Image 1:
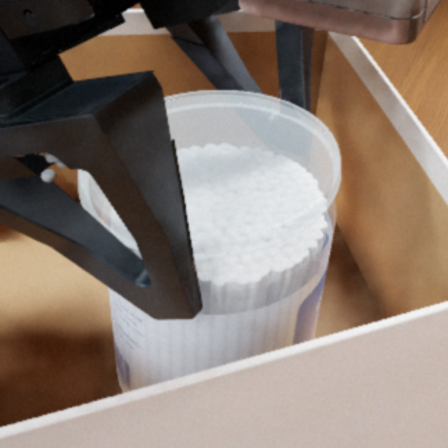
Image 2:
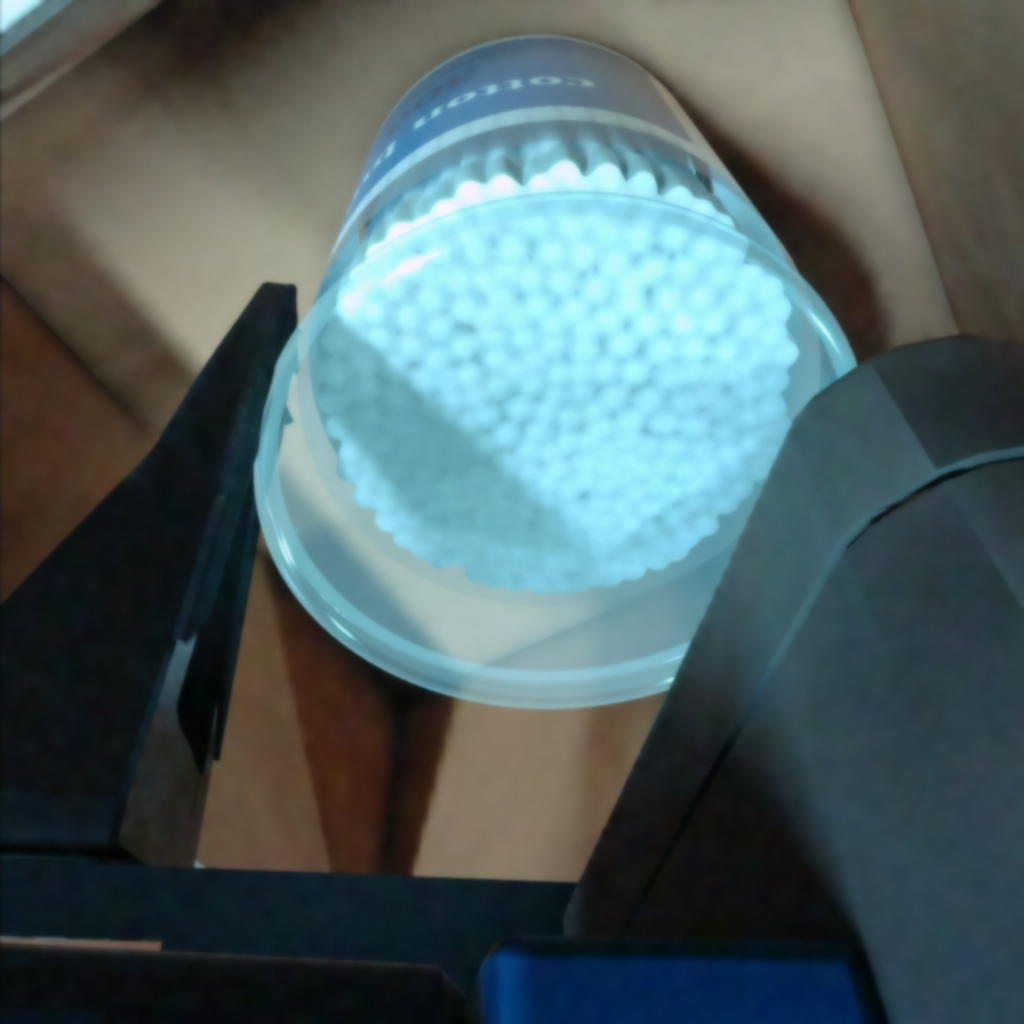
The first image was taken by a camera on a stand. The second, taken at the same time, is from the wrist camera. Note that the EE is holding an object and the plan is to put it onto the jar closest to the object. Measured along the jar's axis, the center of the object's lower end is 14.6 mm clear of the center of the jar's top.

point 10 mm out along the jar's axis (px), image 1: (227, 183)
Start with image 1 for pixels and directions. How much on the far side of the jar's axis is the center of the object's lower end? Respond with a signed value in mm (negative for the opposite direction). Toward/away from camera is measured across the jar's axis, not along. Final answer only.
1.4
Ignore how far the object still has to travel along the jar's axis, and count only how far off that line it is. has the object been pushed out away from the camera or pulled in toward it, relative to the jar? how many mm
pushed out away from the camera, 1.4 mm
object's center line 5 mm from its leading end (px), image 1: (217, 157)
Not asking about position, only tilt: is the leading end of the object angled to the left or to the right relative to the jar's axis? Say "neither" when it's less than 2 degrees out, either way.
right
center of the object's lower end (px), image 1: (217, 169)
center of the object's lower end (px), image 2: (561, 483)
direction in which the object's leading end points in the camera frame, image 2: [-0.03, -0.63, 0.77]
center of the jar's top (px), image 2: (558, 409)
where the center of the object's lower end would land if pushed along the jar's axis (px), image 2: (555, 429)
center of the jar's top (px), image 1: (226, 205)
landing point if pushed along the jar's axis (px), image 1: (216, 202)
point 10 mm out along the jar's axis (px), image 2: (563, 445)
